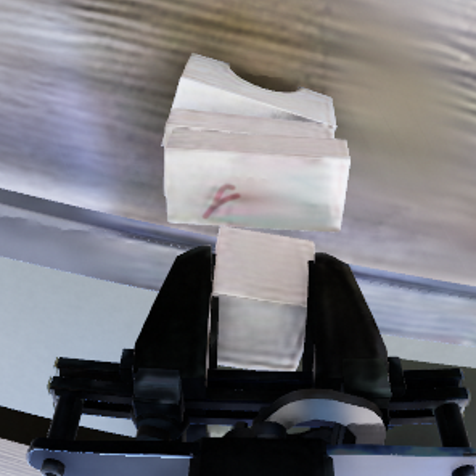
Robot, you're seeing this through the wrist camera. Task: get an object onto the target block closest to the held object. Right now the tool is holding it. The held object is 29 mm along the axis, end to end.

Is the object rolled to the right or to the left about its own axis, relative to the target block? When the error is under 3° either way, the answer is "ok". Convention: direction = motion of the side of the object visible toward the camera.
right
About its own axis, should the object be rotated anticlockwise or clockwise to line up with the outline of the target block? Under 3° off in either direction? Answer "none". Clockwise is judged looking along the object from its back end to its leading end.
anticlockwise
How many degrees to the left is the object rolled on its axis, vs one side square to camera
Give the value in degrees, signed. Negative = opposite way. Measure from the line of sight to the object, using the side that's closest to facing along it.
-10
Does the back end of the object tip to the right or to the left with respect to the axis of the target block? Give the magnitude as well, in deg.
right, 2°
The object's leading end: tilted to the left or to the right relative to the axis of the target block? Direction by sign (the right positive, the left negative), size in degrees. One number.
-2
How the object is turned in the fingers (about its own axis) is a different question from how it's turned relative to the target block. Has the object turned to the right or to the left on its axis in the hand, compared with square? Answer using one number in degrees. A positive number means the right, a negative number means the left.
+9
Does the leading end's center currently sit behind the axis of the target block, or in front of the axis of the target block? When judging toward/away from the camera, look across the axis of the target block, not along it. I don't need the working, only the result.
behind
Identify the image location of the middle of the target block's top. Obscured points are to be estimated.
(255, 193)
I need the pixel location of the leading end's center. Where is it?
(257, 268)
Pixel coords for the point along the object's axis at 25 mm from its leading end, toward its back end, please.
(256, 326)
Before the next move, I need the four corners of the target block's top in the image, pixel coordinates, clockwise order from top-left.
(163, 148), (351, 159), (340, 234), (166, 223)
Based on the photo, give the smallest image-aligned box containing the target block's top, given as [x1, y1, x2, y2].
[163, 148, 351, 234]
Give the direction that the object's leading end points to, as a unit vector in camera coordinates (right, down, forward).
[-0.01, -0.51, 0.86]
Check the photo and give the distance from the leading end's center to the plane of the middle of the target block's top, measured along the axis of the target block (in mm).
22.6 mm
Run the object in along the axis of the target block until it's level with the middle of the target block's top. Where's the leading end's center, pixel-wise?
(260, 226)
